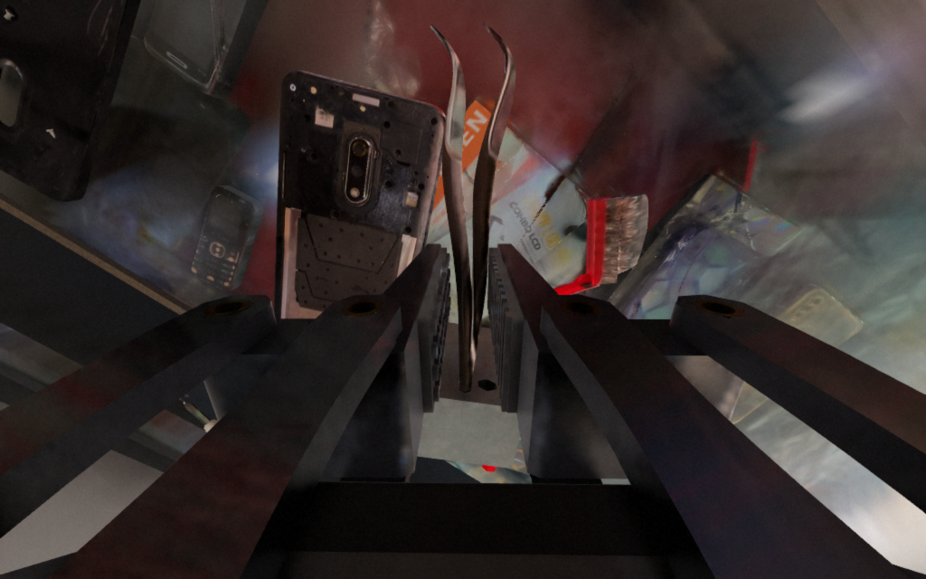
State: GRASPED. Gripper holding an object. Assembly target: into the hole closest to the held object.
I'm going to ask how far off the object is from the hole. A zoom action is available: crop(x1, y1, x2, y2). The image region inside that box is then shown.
crop(410, 330, 530, 450)
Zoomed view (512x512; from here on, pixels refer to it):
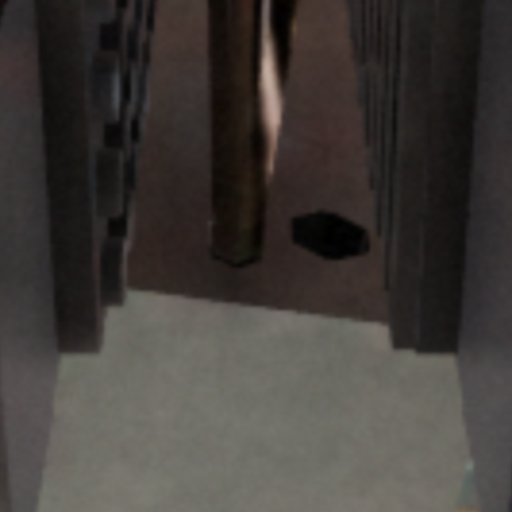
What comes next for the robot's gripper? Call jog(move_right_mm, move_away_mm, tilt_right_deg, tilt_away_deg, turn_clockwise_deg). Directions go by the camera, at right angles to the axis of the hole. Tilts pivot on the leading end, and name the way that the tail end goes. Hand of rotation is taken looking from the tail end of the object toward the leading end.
jog(8.2, 7.5, 7, 1, 0)
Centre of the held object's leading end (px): [236, 250]
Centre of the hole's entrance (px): [329, 235]
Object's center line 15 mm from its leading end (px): [242, 104]
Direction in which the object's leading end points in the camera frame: [-0.03, 0.94, 0.33]
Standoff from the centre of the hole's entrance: 1.5 mm
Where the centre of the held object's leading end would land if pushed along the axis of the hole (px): [233, 264]
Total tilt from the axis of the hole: 7°
